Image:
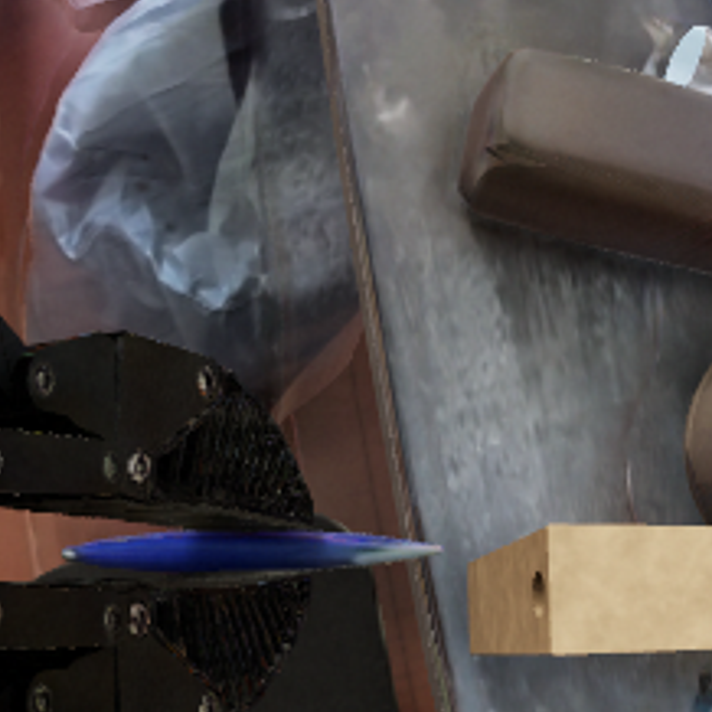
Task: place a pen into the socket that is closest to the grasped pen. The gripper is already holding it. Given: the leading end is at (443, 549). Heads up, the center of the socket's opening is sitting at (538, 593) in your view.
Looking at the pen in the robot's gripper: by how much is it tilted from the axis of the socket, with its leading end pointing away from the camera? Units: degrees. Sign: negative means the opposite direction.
-5.3
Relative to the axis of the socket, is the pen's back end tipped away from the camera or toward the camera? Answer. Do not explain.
Away
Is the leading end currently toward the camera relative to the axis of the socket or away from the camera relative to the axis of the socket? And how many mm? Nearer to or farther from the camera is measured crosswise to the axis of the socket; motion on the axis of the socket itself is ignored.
Unclear from this view: somewhere between 3 mm toward and 8 mm away. A closer look or another angle would help.
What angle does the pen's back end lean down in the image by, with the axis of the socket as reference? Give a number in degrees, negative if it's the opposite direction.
0.2
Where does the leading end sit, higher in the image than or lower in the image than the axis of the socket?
Higher
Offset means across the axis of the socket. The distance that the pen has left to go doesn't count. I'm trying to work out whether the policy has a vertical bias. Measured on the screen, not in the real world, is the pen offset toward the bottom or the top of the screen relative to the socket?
Top
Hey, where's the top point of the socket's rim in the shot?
(538, 570)
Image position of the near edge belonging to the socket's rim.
(544, 594)
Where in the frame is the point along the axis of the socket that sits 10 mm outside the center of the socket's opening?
(494, 594)
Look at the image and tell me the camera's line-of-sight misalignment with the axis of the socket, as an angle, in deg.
74.1 deg
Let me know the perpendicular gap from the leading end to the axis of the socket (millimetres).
10 mm
